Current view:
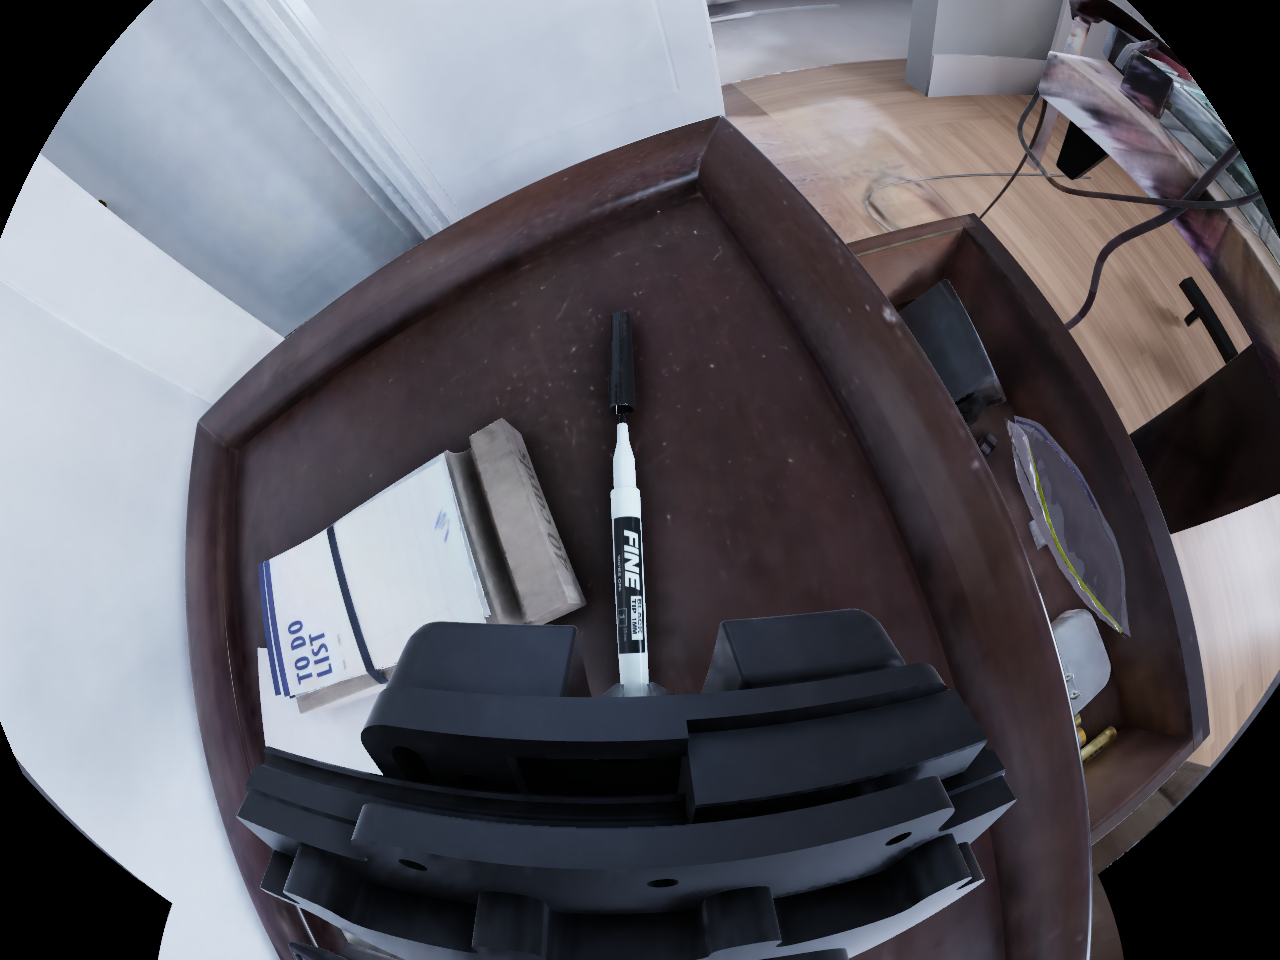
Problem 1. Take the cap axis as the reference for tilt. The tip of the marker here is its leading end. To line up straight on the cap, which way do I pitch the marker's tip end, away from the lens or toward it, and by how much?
Toward the lens, 4°
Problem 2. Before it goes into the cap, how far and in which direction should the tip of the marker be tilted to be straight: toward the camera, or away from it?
4° toward the camera
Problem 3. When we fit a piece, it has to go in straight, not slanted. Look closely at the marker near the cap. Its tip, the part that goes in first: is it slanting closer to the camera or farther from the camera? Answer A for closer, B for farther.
B
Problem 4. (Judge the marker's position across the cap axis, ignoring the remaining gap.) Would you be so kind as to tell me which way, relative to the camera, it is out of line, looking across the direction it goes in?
Away from the camera
